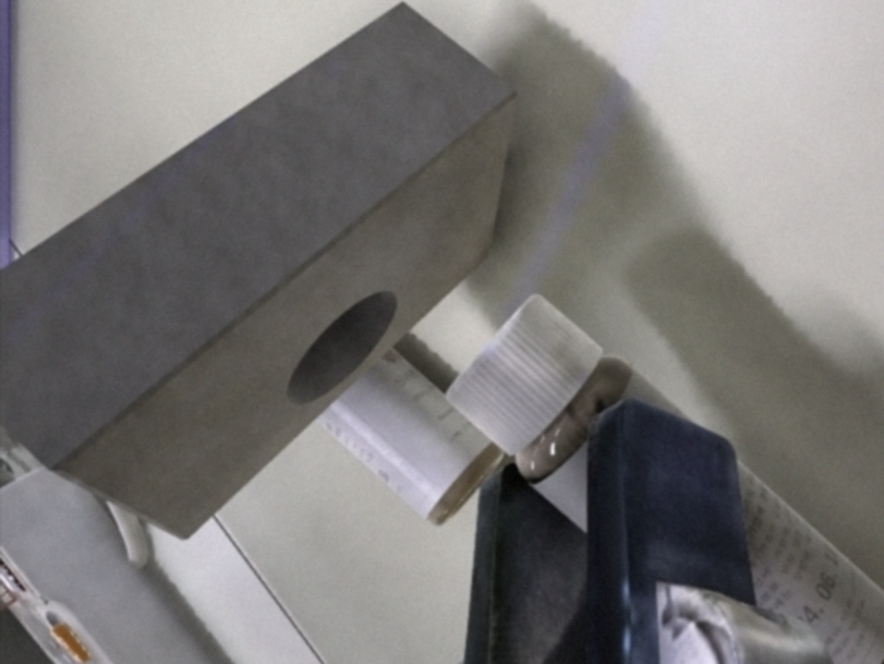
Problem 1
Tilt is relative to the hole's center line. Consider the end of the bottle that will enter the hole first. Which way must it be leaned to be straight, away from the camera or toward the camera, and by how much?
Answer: Away from the camera, 13°

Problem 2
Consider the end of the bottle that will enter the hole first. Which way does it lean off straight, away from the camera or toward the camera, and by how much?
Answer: Toward the camera, 13°

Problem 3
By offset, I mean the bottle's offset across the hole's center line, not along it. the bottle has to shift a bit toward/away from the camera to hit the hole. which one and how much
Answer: away, 9 mm

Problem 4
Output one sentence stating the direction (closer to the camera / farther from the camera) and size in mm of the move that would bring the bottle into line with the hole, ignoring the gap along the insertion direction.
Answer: Move it 9 mm farther from the camera.

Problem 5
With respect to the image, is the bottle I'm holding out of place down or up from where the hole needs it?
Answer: up

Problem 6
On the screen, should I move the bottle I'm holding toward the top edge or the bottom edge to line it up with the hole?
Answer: bottom

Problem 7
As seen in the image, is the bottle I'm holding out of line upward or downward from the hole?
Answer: upward
